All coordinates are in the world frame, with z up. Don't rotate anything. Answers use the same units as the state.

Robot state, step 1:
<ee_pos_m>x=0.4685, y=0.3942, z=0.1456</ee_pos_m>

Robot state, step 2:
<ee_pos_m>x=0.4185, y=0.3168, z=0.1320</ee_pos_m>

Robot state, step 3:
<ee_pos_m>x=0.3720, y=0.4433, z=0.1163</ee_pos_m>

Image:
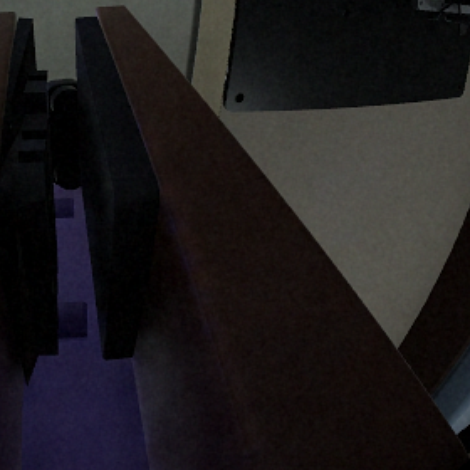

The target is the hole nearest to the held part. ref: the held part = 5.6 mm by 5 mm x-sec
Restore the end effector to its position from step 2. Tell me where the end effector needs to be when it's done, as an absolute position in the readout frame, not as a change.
x=0.4185, y=0.3168, z=0.1320
